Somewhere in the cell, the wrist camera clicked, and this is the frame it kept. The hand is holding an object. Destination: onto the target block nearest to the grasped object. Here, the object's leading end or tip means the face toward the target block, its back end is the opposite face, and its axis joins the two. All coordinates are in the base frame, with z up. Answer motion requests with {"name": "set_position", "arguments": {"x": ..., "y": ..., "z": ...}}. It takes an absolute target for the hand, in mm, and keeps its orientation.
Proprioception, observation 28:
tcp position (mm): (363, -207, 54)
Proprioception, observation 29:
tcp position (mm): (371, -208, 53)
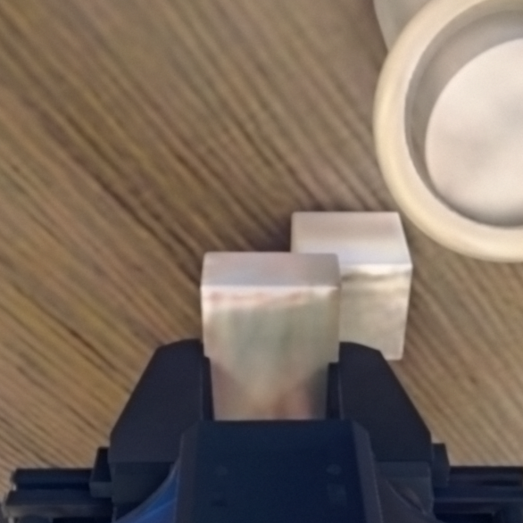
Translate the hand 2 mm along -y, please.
{"name": "set_position", "arguments": {"x": 371, "y": -210, "z": 53}}
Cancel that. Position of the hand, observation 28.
(363, -207, 54)
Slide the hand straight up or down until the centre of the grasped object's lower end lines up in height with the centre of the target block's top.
{"name": "set_position", "arguments": {"x": 371, "y": -208, "z": 35}}
